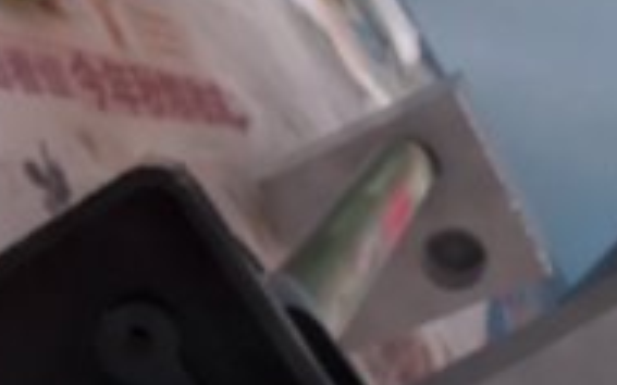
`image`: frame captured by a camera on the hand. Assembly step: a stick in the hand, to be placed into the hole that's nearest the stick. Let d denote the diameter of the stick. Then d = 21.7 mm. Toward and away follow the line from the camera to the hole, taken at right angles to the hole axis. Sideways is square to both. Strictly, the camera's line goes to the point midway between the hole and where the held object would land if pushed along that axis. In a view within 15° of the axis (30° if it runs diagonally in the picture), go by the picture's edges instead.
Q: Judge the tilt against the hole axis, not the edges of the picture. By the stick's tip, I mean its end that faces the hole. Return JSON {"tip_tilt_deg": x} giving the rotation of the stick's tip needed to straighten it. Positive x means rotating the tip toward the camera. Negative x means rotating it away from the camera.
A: {"tip_tilt_deg": -8}
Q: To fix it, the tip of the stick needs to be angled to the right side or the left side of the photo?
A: It needs to be angled to the left side.
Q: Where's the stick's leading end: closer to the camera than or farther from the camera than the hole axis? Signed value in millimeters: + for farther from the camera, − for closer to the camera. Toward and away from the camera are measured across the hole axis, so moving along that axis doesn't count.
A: -4.3
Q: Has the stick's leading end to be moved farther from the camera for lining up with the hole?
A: Yes
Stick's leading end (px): [401, 169]
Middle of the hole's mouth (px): [405, 170]
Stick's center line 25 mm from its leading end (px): [381, 197]
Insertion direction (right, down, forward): [0.21, -0.20, 0.96]
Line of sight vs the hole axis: 17 degrees
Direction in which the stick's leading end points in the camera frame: [0.33, -0.28, 0.90]
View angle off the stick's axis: 25 degrees
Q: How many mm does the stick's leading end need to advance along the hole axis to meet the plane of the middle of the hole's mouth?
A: Can't tell exactly at this size: roughly 7 to 38 mm. A closer look would settle it.
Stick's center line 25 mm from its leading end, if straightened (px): [391, 191]
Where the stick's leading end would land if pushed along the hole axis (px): [406, 157]
